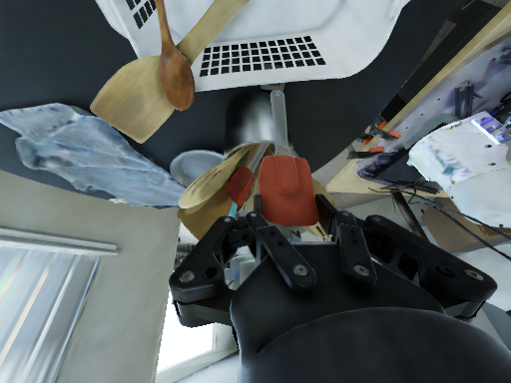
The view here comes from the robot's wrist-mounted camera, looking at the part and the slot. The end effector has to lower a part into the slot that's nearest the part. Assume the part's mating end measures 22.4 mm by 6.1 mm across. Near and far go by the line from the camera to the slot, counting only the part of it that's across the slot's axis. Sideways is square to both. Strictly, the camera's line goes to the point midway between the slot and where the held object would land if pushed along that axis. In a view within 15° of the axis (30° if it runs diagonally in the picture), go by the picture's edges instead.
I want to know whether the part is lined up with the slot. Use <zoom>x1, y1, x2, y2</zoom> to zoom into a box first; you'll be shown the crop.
<zoom>230, 50, 330, 150</zoom>
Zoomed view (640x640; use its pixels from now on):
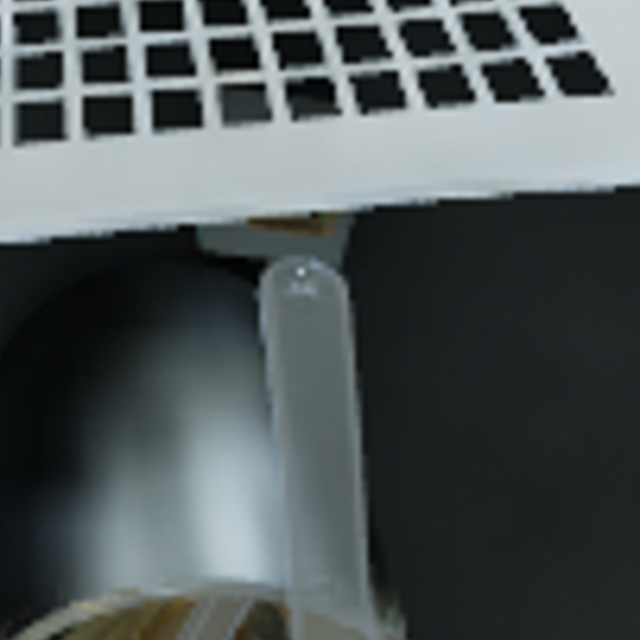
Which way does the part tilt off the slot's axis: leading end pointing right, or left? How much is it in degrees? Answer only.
4° right
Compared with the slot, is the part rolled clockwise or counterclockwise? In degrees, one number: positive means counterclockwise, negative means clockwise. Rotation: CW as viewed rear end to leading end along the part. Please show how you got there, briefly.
Across its leading end, its midline runs from (280, 265) to (318, 267)
Matched to the slot, that would run from (280, 263) to (318, 269)
So it's rolled about 6° counterclockwise
=> +6
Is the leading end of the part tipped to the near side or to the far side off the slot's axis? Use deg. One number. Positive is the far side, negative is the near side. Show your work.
If it were straight, the part would be seen about 30° from end-on
It's seen about 24° from end-on
Its rear end leans 30 - 24 = 6° to the near side, so its leading end points to the far side
=> +6
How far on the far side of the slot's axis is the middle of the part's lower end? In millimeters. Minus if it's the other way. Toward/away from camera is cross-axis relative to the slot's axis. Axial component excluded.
+1.8
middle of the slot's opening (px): (288, 216)
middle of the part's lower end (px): (299, 266)
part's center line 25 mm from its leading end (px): (304, 312)
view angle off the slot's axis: 28°
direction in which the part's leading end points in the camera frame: [0.02, -0.81, 0.58]
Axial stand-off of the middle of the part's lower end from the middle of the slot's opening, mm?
Unclear at this size: about 18 to 55 mm. A closer look would help.
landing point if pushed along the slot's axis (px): (288, 223)
